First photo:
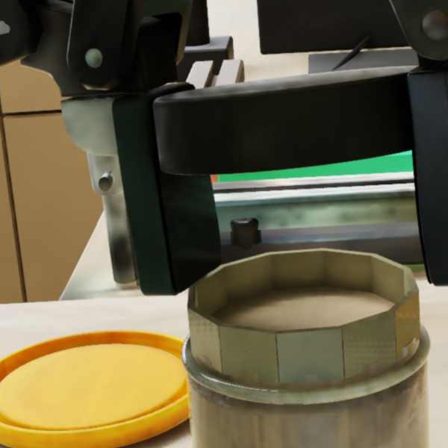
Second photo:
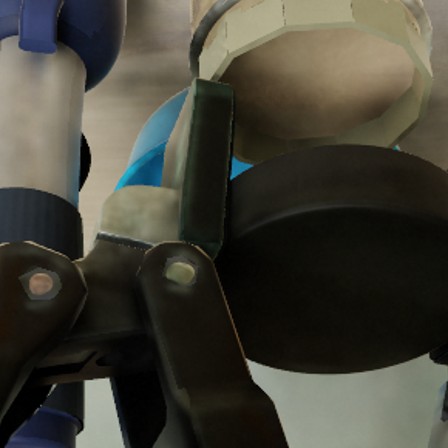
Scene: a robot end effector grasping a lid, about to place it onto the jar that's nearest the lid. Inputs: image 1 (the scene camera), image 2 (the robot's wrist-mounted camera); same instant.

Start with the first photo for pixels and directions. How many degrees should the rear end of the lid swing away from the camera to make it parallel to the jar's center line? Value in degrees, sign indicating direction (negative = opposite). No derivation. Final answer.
-10

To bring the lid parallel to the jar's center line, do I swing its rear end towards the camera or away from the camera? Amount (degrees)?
10 degrees towards

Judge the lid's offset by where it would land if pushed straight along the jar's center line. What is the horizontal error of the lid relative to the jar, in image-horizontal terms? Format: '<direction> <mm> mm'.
right 1.4 mm

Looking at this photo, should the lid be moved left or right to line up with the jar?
It should be moved left.

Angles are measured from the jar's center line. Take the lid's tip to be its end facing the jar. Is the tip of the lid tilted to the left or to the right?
The tip is tilted to the right.

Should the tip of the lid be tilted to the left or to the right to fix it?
The tip should be tilted to the left.

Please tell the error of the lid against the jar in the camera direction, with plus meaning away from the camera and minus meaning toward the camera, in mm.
-4.9 mm
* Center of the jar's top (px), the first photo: (301, 287)
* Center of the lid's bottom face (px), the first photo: (300, 154)
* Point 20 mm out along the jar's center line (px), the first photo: (295, 186)
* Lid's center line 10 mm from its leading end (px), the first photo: (293, 99)
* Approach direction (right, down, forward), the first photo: [0.05, 0.95, 0.30]
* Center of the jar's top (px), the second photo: (316, 106)
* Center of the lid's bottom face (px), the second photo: (336, 243)
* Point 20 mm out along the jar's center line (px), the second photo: (327, 195)
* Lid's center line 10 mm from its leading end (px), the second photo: (339, 288)
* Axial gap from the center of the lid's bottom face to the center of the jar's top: 27.2 mm
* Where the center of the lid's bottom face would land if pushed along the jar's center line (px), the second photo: (321, 122)
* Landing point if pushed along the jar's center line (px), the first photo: (309, 296)

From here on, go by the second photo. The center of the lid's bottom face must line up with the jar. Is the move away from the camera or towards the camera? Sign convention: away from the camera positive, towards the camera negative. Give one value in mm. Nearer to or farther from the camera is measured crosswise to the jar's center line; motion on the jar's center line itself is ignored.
-5.1

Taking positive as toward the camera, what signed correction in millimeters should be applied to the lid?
+5.1 mm

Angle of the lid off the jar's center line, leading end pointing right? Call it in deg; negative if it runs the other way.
+2

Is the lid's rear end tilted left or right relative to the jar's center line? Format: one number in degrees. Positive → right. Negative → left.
-2
